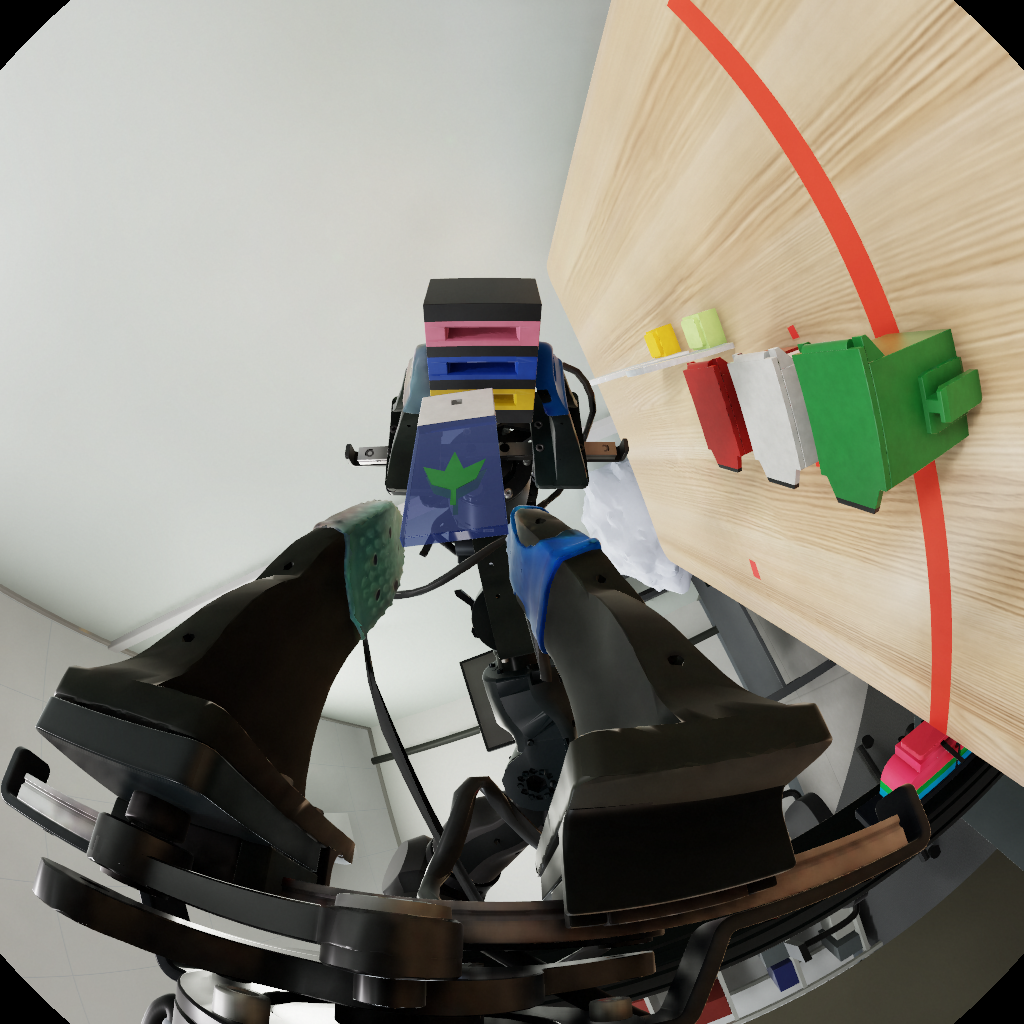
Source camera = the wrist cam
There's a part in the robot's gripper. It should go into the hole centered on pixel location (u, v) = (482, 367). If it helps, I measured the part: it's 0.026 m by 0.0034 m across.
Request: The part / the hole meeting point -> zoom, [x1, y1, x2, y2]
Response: [260, 260, 640, 640]
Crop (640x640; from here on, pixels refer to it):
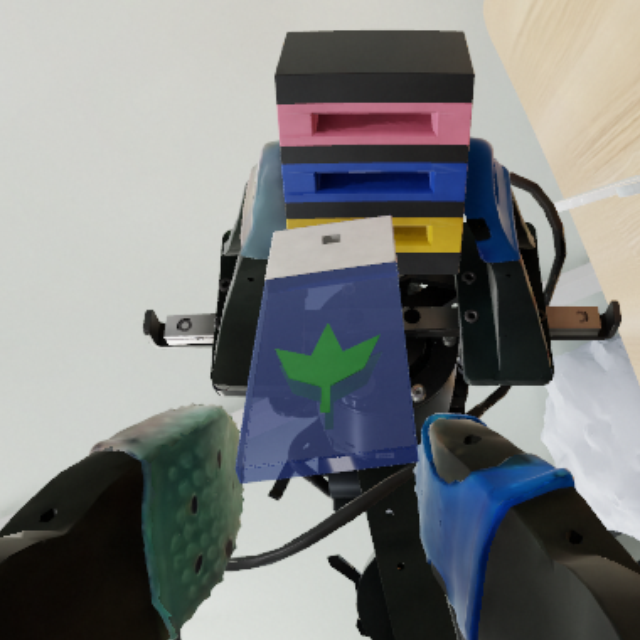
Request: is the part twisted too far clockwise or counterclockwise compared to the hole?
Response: counterclockwise
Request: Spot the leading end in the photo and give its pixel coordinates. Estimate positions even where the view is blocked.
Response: [333, 229]
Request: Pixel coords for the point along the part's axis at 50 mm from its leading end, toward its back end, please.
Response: [328, 359]
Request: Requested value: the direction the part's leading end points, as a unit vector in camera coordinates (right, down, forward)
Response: [-0.08, -0.64, 0.77]
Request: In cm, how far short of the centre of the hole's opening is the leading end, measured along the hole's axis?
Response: 2.06 cm
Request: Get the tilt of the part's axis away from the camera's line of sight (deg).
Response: 25°
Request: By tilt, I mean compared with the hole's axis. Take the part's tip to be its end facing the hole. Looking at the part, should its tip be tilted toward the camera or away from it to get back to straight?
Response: toward
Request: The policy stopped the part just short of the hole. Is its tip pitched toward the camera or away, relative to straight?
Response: Its tip is pitched away from the camera.
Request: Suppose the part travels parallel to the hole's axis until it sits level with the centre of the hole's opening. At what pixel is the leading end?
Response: [337, 179]
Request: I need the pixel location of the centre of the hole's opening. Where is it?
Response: [374, 181]
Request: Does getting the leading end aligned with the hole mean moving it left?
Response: No
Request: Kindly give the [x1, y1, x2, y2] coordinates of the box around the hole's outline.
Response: [318, 172, 432, 191]
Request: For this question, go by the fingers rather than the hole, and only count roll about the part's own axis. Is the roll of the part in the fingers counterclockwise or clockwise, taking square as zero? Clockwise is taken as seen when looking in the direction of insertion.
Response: Counterclockwise
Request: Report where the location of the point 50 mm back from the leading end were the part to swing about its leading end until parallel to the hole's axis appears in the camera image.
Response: [320, 399]
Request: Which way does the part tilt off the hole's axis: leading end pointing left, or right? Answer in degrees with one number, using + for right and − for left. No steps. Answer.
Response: -1
